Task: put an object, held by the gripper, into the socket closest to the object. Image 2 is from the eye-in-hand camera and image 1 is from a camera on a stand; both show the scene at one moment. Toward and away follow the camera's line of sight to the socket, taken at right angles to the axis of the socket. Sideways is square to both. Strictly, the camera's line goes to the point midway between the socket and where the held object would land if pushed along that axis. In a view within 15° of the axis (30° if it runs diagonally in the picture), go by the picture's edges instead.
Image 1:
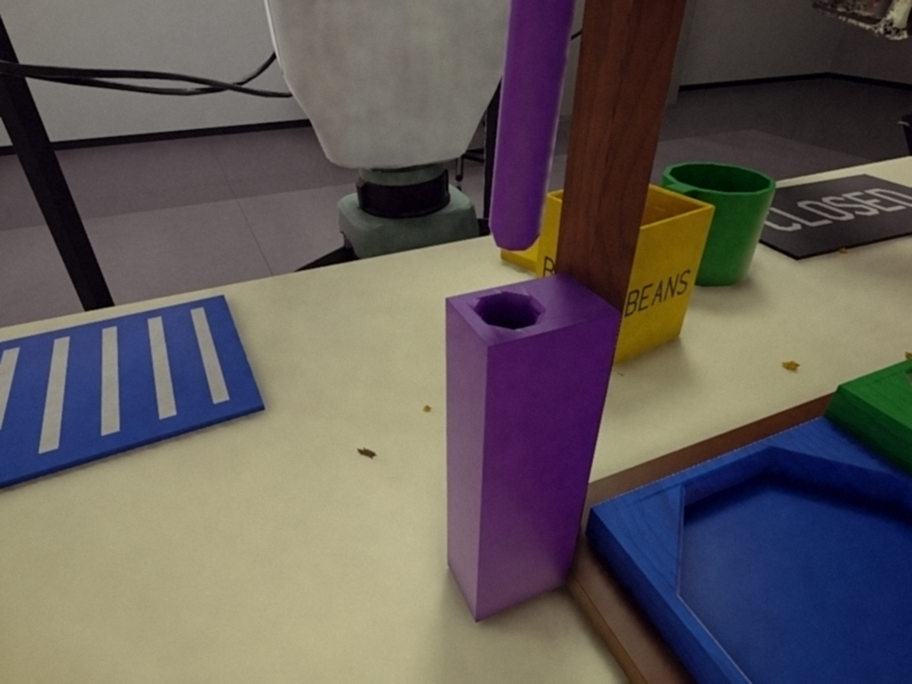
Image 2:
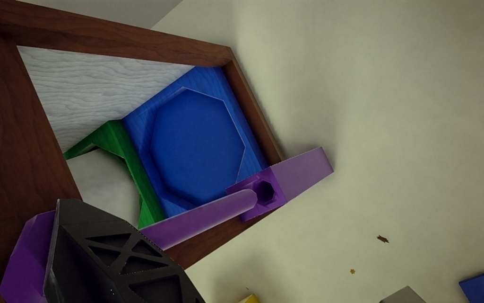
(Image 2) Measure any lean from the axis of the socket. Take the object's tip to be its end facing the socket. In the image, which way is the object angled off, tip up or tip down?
Tip down
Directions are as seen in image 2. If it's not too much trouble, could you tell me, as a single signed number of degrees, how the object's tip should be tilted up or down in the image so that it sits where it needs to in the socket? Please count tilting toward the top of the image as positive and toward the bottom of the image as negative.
+2°
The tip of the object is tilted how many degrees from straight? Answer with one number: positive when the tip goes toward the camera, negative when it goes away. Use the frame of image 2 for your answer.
+2°
